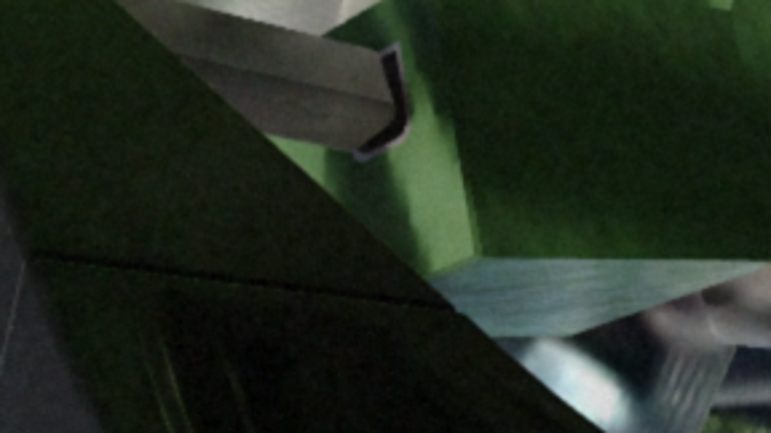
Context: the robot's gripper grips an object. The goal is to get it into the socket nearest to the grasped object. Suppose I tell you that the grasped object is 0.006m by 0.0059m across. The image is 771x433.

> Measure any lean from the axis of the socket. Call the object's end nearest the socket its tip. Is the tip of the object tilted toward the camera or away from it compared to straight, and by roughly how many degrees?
Away from the camera, 4.8°
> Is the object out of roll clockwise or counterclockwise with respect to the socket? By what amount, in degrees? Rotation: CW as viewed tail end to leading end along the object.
14.1° counterclockwise
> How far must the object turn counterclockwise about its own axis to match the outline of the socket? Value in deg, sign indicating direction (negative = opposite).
-14.1
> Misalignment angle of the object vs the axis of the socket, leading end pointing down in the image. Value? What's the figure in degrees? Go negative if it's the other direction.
6.3
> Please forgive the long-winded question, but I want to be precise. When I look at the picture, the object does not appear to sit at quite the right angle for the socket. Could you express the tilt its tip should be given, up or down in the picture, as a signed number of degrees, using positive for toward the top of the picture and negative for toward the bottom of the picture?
+6.3°
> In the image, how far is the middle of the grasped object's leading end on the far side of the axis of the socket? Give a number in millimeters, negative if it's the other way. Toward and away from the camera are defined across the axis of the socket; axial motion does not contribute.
-1.8
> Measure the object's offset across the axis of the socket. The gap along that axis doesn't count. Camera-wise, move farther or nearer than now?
Farther
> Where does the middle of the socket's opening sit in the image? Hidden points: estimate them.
(375, 104)
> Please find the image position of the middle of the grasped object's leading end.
(369, 106)
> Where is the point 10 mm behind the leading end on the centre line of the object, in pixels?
(268, 83)
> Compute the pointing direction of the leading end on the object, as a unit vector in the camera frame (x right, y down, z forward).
[0.68, 0.16, 0.71]
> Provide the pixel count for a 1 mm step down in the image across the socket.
13.0
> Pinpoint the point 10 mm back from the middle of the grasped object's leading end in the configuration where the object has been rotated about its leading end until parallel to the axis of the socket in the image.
(259, 98)
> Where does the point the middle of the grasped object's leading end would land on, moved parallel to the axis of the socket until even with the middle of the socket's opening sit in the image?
(389, 107)
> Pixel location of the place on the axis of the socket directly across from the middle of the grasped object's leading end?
(355, 103)
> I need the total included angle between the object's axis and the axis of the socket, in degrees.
7.9
